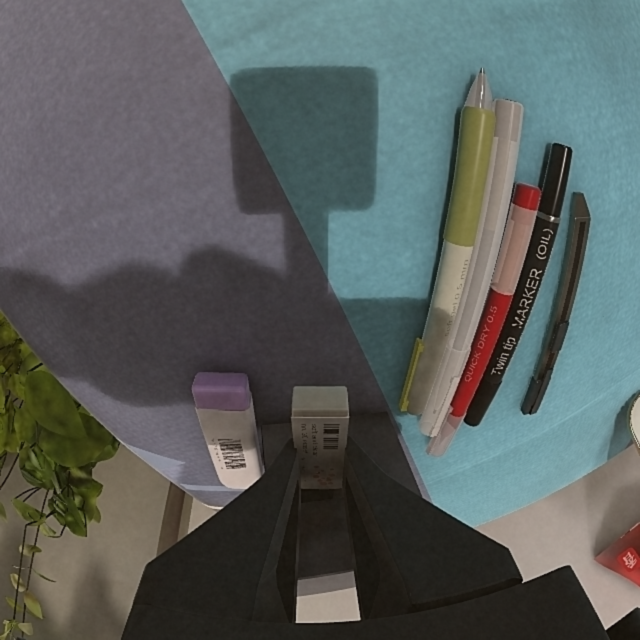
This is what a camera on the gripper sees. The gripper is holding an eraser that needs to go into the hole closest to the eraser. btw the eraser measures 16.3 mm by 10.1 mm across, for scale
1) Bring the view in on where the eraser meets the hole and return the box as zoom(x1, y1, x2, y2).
zoom(250, 380, 420, 550)
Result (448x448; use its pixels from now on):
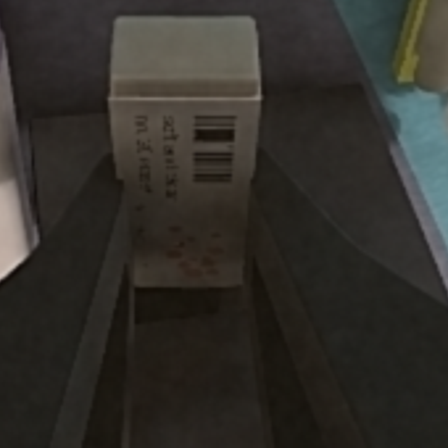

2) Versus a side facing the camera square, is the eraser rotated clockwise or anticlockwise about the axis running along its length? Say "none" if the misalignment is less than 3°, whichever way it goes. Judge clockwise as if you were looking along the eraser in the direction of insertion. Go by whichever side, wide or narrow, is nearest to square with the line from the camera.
none

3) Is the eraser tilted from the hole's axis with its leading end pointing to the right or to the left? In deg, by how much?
3° right

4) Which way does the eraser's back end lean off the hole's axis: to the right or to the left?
left

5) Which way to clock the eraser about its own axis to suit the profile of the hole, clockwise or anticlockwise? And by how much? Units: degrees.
11° anticlockwise

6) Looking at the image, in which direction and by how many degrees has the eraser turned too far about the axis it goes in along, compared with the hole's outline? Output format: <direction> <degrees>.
clockwise 11

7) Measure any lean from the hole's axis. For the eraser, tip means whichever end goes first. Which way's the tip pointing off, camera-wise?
Away from the camera.

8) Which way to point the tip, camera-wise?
Toward the camera.

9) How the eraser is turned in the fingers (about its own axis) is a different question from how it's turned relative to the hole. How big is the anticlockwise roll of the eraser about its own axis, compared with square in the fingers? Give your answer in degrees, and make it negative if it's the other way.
-2
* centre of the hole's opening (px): [181, 280]
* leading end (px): [186, 262]
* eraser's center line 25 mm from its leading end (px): [185, 176]
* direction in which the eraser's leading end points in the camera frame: [0.00, 0.81, 0.58]

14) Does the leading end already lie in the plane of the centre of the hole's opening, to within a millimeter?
no
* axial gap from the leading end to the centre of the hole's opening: 6.1 mm
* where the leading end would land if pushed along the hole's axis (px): [183, 280]
